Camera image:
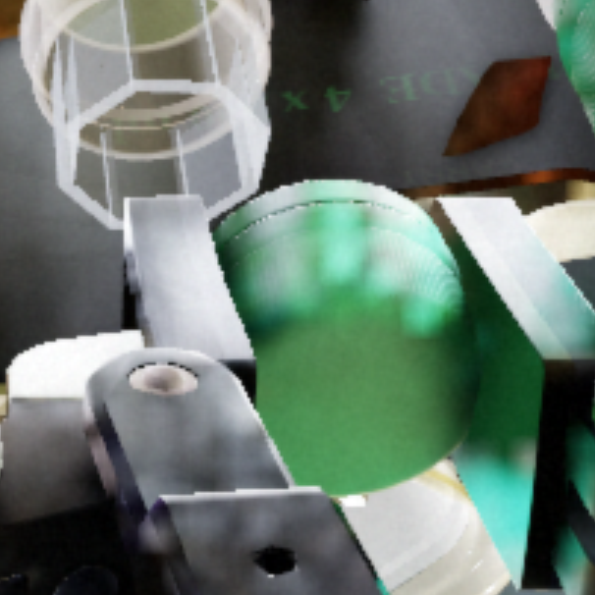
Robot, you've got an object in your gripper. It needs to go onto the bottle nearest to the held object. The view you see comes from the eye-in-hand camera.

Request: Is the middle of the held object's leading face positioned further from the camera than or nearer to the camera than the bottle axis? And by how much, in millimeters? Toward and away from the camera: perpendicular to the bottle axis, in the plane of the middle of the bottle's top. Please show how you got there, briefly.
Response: Leading end at (317, 282), bottle at (163, 159)
Gap along the axis ≈ 6.1 mm
Pushed straight on, it lands at (308, 237)
Its miss has a component of 103.0 px further from the camera
Scale that way ≈ 7.23 px/mm
Offset = 103.0 / 7.23 = 14.2 mm
So: further, 14.2 mm

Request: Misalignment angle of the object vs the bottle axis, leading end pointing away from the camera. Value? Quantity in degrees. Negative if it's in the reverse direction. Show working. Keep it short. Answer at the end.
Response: If it were straight, the object would be seen about 48° from end-on
It's seen about 41° from end-on
Its tail end leans 48 - 41 = 7° nearer to the camera, so its leading end points further from the camera
So: 7

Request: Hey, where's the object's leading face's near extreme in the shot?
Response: (302, 180)

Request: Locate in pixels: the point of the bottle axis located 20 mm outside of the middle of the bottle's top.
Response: (185, 314)

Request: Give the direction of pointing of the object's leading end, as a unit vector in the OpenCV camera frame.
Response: [0.00, -0.61, 0.79]

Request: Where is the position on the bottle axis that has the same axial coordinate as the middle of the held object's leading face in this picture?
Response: (169, 203)
